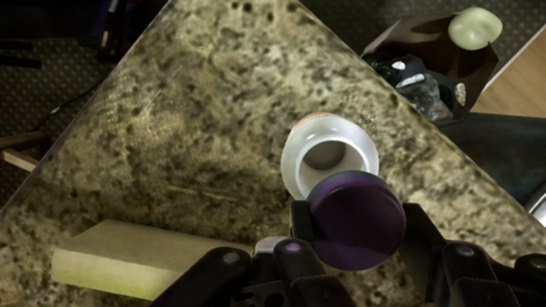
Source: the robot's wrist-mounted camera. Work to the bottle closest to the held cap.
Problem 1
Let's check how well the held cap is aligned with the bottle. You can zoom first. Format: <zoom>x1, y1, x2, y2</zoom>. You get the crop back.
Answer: <zoom>210, 50, 430, 270</zoom>
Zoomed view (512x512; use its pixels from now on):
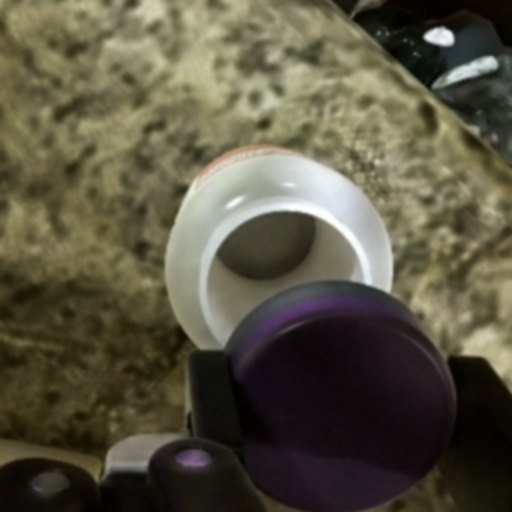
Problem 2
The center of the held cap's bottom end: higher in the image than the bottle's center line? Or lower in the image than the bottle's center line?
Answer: Lower
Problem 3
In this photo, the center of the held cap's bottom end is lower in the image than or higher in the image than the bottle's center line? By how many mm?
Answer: 13 mm lower
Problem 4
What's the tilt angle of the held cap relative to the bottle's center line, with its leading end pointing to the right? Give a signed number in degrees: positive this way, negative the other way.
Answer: -4.1
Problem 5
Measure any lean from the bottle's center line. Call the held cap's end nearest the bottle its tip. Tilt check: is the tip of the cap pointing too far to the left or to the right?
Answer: left
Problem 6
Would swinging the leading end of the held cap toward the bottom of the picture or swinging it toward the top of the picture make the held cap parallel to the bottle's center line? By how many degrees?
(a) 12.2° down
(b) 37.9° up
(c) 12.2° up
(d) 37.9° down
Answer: a
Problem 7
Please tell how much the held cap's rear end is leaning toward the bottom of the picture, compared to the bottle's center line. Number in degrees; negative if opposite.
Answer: 12.2
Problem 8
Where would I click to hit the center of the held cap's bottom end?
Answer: [325, 380]
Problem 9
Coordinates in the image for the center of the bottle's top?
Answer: [285, 288]
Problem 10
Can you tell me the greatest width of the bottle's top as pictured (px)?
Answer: 174
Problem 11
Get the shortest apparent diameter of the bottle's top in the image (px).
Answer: 168
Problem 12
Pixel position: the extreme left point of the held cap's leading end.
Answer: [215, 382]
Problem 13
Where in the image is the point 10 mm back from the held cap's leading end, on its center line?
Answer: [336, 408]
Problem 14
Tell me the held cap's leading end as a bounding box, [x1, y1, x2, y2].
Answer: [216, 278, 435, 474]
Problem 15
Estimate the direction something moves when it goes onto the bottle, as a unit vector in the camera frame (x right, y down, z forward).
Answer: [0.07, -0.13, 0.99]
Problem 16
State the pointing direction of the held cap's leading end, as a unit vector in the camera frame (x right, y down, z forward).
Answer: [0.00, -0.34, 0.94]
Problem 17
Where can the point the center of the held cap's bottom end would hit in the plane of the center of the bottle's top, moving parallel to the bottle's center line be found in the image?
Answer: [315, 354]
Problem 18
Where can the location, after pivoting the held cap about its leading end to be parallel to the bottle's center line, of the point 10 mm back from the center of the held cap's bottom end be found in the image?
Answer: [332, 396]
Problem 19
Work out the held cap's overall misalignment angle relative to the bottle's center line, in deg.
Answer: 12.9
